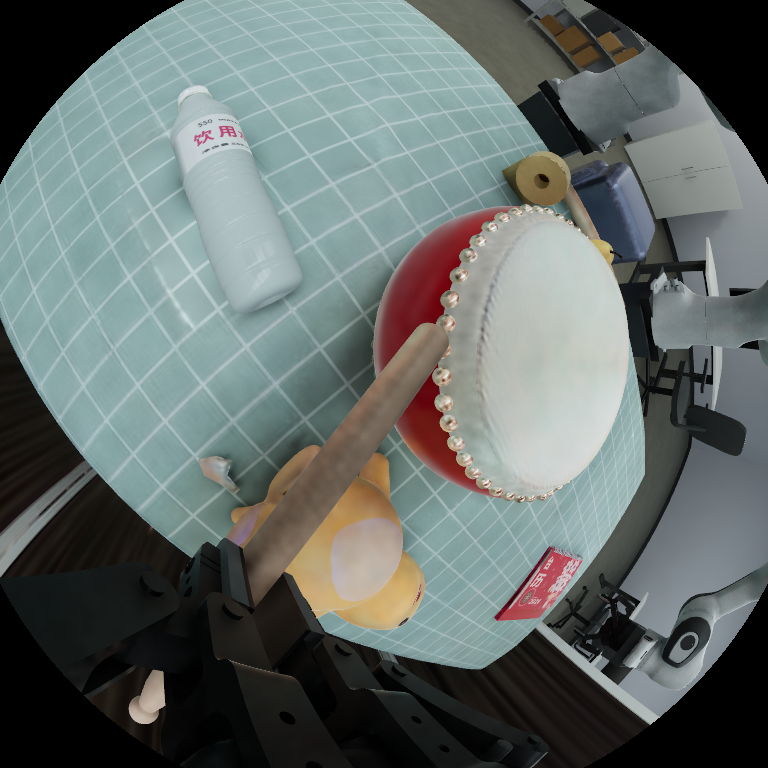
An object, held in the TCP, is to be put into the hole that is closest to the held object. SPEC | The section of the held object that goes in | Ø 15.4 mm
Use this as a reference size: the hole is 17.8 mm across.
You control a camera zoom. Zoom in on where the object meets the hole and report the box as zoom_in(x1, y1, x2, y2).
zoom_in(280, 140, 660, 520)
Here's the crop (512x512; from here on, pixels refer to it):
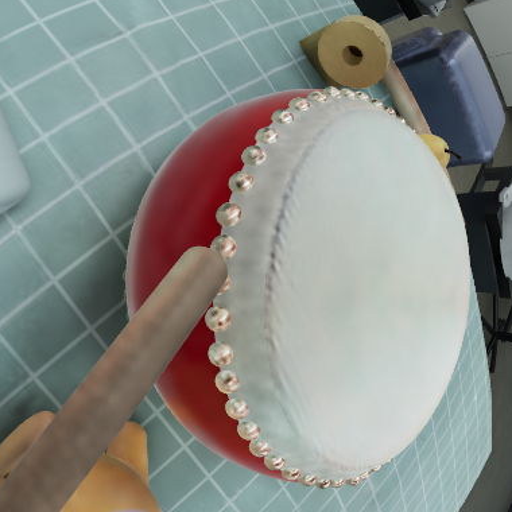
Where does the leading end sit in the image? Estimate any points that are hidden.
(211, 259)
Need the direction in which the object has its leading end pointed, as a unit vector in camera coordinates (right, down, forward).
[0.57, -0.74, 0.36]
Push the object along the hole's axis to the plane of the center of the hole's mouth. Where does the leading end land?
(356, 53)
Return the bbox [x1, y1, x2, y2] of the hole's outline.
[341, 45, 362, 65]
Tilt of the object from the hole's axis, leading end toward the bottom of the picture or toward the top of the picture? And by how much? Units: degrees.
up, 3 degrees
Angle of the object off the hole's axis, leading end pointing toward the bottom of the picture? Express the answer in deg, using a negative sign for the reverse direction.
-3
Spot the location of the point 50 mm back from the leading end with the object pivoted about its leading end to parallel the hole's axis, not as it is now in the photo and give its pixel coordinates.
(116, 388)
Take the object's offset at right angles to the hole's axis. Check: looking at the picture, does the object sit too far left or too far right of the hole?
Too far right
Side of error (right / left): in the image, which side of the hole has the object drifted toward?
Right
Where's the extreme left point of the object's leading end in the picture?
(193, 249)
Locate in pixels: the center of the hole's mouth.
(352, 55)
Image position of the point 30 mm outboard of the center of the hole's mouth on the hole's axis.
(346, 64)
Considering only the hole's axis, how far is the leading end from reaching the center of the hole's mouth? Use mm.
Can't tell exactly from this far: roughly 260 to 297 mm. A closer look would help.
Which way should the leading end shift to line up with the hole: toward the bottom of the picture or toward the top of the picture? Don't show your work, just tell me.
down
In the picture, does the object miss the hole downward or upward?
It misses upward in the picture.
